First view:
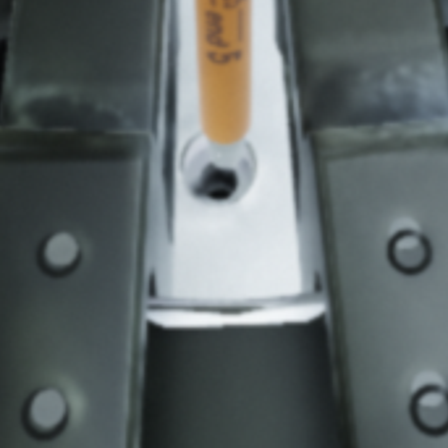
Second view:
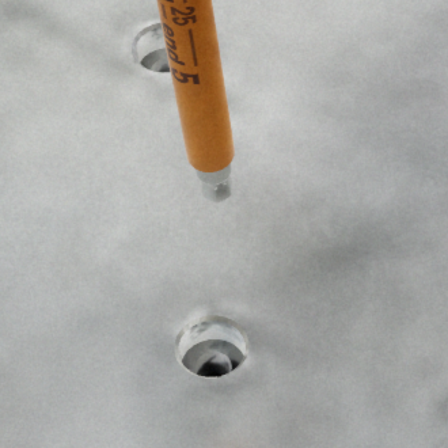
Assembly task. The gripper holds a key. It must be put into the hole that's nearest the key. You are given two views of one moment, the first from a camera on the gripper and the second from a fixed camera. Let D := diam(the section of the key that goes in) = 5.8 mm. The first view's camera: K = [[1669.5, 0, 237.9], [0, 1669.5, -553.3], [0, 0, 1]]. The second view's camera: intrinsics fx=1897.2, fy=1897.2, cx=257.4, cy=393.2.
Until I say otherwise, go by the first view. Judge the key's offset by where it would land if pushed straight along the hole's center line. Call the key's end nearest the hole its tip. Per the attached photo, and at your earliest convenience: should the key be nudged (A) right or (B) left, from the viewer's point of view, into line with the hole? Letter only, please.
B
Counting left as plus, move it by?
1 mm
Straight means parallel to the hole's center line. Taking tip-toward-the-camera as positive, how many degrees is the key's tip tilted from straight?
5.3 degrees
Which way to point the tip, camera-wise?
Away from the camera.
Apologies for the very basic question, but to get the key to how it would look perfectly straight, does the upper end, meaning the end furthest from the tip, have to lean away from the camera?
No
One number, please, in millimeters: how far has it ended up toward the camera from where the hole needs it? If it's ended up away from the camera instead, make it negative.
+10 mm
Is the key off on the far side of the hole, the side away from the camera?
No
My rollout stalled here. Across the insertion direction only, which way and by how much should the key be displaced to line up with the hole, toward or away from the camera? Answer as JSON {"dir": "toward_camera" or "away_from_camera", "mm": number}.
{"dir": "away_from_camera", "mm": 10}
